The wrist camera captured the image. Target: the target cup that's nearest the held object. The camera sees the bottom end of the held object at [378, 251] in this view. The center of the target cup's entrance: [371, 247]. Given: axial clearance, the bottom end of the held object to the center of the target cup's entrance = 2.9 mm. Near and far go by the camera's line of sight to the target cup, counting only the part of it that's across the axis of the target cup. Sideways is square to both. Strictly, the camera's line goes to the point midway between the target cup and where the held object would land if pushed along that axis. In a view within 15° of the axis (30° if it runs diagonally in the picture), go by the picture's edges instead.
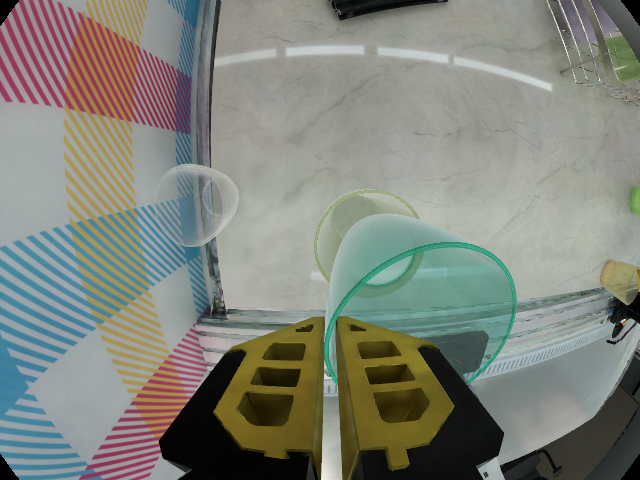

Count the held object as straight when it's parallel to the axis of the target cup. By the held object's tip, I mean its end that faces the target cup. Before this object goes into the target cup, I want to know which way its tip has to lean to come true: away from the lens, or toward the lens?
Away from the lens
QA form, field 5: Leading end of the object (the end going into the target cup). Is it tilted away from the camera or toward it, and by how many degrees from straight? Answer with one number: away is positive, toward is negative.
-3°
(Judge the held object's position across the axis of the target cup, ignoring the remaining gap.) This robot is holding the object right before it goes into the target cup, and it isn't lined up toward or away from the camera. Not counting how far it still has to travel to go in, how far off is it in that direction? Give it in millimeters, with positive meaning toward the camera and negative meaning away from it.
-3.8 mm
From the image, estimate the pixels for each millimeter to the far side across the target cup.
1.4
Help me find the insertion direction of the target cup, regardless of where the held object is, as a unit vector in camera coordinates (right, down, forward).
[0.03, -0.25, 0.97]
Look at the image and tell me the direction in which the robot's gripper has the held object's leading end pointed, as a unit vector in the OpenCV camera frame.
[0.01, -0.30, 0.95]
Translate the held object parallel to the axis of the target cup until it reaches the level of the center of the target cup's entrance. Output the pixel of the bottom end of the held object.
[378, 249]
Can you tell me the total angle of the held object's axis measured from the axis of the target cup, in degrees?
3 deg
